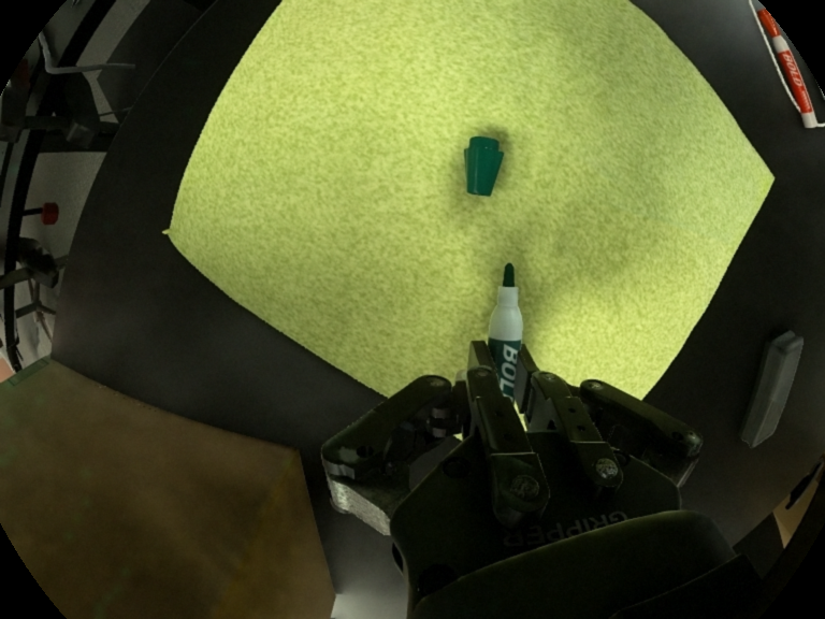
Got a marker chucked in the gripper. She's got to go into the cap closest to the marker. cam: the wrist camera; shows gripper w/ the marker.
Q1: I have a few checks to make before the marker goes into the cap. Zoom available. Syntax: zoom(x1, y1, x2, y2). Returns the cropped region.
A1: zoom(440, 130, 630, 320)
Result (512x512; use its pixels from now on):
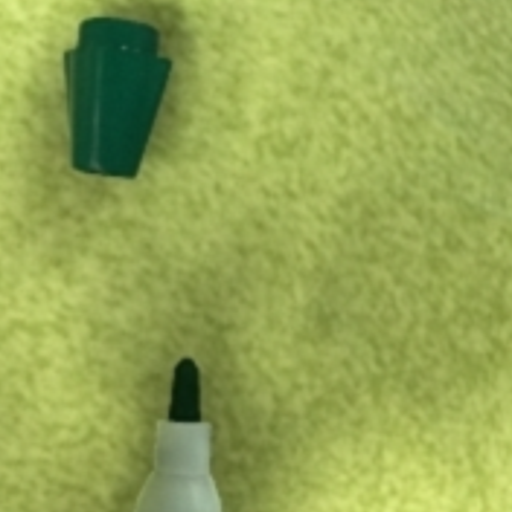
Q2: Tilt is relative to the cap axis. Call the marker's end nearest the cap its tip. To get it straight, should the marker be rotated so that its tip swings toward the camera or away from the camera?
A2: Toward the camera
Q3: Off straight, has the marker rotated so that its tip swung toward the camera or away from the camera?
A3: Away from the camera
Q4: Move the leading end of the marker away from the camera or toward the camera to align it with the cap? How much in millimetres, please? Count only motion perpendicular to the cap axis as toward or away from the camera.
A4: Hard to tell from this view: probably between 18.0 mm toward and 11.0 mm away. I'd look again from closer, or from another side.
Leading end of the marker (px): [187, 357]
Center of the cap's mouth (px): [104, 173]
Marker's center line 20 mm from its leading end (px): [181, 465]
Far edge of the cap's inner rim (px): [105, 175]
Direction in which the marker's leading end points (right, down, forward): [0.03, -0.99, -0.11]
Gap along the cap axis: 31.3 mm
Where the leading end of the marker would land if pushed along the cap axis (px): [212, 189]
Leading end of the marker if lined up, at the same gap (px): [82, 337]
